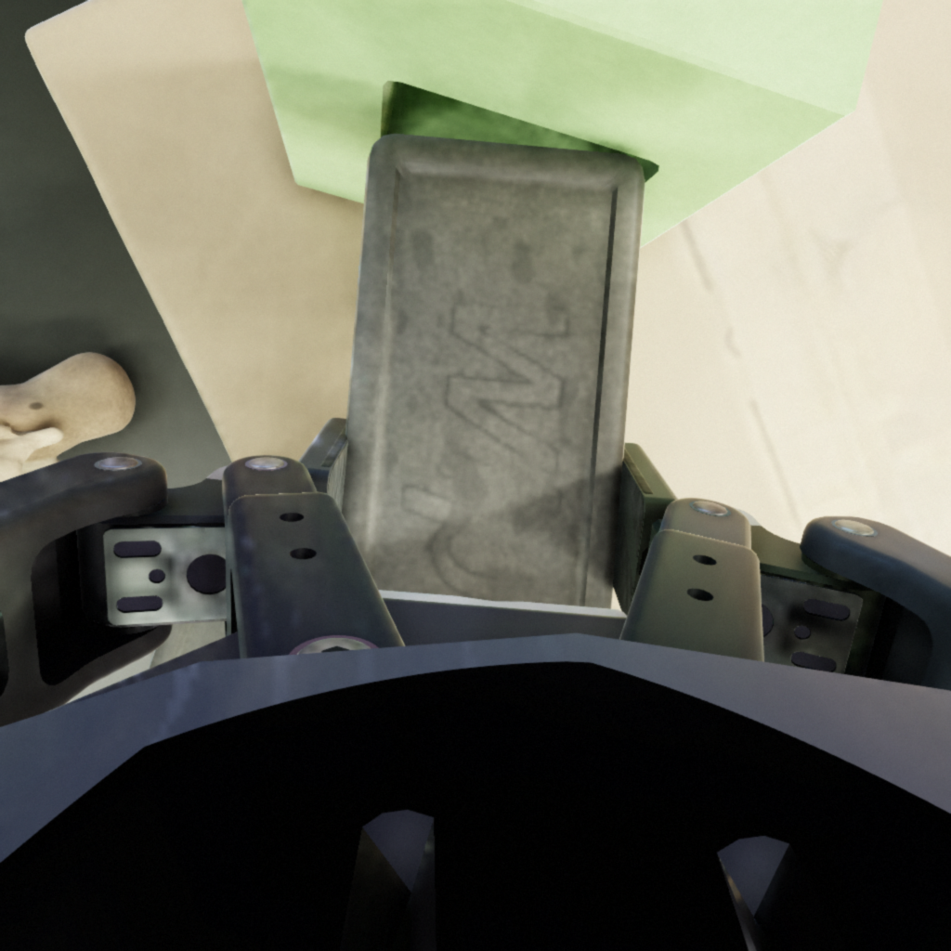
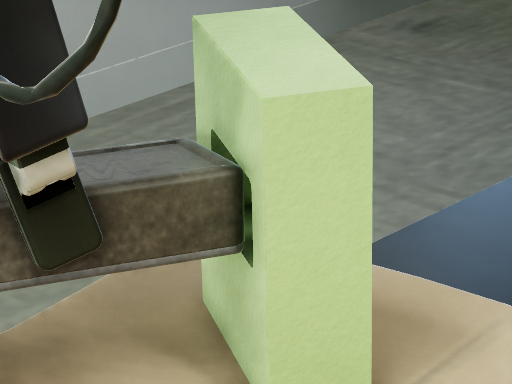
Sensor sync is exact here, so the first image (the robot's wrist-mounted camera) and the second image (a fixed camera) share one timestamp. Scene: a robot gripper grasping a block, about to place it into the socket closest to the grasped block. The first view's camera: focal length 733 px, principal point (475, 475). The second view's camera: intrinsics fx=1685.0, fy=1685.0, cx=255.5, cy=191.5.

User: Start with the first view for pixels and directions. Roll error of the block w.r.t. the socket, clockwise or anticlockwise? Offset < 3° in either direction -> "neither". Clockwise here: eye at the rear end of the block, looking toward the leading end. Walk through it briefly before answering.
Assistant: Across its leading end, its midline runs from (385, 159) to (624, 181)
Matched to the socket, that would run from (384, 153) to (619, 187)
So it's rolled about 7° anticlockwise
Final answer: Anticlockwise
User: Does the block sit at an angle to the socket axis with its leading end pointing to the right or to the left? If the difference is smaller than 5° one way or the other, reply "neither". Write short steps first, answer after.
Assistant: Leading end at (505, 170)
50 mm back along its center line: (485, 422)
If it were straight, that would be at (447, 417)
The difference has a component of 38.1 px to the right
At about 5.02 px/mm, that's 38.1 / 5.02 = 7.6 mm
Its rear end leans asin(7.6 / 50) = 9° that way, so its leading end points to the left
Final answer: Left
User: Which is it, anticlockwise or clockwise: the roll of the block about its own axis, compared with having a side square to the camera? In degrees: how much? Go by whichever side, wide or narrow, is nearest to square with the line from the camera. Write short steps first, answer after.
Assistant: Across its leading end, its midline runs from (385, 159) to (624, 181)
Square to the camera, that would run from (385, 161) to (625, 179)
So it's rolled about 2° clockwise
Final answer: Clockwise, 2°
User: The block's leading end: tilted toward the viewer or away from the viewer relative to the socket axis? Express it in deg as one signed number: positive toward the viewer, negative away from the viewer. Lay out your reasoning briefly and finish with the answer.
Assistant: If it were straight, the block would be seen about 70° from end-on
It's seen about 68° from end-on
Its rear end leans 70 - 68 = 2° toward the viewer, so its leading end points away from the viewer
Final answer: -2
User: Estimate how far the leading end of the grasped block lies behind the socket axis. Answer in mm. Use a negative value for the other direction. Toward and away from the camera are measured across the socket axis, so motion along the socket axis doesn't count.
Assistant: -1.8
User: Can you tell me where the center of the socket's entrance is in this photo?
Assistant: (511, 154)
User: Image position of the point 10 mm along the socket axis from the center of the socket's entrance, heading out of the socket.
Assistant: (500, 203)
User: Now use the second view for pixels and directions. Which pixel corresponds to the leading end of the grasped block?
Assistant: (218, 192)
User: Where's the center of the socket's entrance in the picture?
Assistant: (231, 196)
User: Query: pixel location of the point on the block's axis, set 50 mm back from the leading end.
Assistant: (76, 212)
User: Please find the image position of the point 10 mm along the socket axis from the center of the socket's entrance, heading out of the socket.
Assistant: (202, 200)
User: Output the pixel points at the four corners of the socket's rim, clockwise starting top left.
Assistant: (210, 126), (251, 181), (253, 271), (213, 209)
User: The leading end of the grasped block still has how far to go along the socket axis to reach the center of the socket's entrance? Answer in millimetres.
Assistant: 4.1 mm
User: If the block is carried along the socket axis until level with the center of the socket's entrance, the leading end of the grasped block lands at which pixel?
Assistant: (230, 190)
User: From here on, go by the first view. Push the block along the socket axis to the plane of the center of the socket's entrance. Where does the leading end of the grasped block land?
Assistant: (510, 150)
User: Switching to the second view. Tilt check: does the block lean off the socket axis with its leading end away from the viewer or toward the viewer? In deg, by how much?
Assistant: Away, 9°
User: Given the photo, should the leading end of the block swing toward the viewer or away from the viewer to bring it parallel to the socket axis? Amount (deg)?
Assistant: Toward, 9°
